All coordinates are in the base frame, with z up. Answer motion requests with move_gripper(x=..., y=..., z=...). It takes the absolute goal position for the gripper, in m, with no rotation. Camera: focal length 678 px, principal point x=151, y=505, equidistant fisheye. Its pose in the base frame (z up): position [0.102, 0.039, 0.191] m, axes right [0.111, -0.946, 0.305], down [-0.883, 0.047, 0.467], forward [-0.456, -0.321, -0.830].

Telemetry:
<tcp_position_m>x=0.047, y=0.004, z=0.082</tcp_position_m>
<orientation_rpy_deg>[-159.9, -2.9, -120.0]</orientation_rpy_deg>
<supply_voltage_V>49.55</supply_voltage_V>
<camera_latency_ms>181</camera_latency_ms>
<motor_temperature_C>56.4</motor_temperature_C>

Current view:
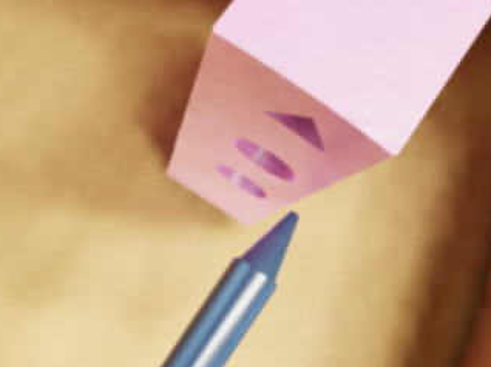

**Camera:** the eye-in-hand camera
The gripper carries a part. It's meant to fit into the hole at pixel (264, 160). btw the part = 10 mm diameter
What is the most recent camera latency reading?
181 ms

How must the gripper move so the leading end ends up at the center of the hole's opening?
move_gripper(x=0.056, y=0.015, z=0.089)
